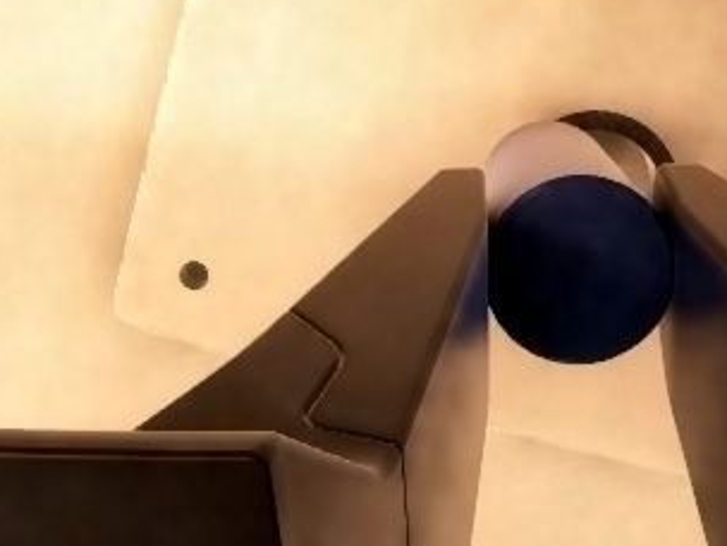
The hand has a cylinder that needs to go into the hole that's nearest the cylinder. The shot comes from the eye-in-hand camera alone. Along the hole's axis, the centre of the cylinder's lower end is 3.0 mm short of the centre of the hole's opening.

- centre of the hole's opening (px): x=594, y=198
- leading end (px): x=546, y=186
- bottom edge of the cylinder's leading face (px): x=545, y=251
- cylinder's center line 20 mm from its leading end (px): x=558, y=213
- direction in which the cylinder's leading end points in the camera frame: [0.05, -0.18, 0.98]
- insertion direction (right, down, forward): [0.01, -0.26, 0.97]
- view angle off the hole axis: 16°
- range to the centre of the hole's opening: 15.2 cm
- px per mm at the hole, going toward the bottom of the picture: 7.9
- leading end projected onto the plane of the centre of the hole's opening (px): x=544, y=180
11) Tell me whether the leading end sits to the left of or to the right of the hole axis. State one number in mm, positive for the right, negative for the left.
-6
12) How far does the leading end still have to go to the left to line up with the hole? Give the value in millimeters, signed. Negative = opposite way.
-6
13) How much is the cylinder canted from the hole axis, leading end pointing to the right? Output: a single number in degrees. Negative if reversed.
+3
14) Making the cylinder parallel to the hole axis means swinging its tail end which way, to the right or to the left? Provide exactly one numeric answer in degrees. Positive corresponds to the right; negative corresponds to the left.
+3
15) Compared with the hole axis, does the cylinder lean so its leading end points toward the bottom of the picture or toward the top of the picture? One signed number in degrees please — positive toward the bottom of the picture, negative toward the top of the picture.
+4
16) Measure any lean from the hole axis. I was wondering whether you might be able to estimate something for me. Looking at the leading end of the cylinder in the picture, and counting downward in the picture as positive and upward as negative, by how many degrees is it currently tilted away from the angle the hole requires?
+4°
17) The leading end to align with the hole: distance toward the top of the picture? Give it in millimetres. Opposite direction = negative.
-2
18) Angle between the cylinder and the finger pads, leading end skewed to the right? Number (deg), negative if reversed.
0
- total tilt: 5°
